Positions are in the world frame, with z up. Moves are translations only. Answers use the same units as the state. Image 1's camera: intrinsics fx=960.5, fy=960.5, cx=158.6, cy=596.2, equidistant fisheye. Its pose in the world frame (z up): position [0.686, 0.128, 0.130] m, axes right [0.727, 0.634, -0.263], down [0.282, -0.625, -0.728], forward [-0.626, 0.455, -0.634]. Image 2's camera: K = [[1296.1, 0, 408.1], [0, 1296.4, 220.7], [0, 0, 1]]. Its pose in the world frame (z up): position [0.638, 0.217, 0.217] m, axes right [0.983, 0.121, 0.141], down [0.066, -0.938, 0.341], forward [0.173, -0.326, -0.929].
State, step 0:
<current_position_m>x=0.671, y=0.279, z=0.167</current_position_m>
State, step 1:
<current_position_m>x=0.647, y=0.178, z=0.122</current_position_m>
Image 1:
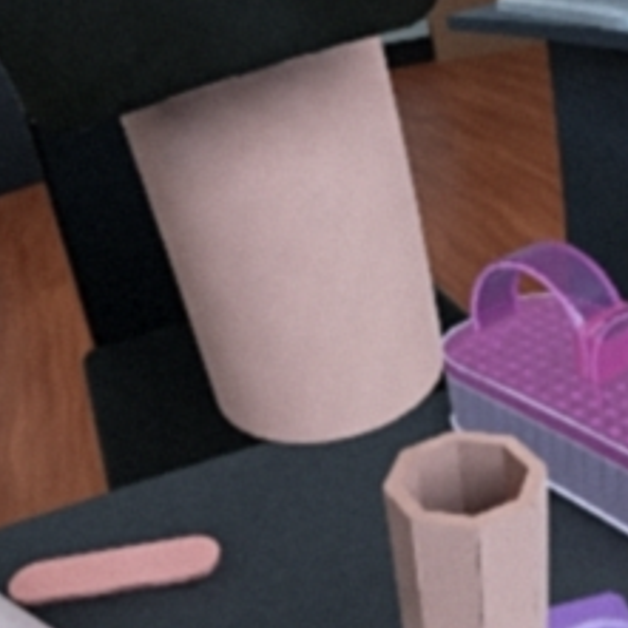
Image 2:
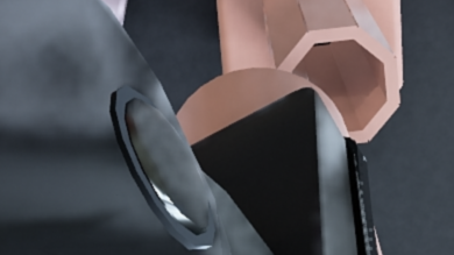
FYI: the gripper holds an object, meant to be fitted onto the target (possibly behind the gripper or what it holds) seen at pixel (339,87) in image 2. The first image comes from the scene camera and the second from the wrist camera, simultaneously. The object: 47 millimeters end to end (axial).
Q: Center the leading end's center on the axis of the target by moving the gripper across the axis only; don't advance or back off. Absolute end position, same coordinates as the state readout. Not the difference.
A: x=0.656, y=0.183, z=0.122
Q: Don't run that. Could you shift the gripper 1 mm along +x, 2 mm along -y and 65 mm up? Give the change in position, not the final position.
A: x=0.001, y=-0.002, z=0.065
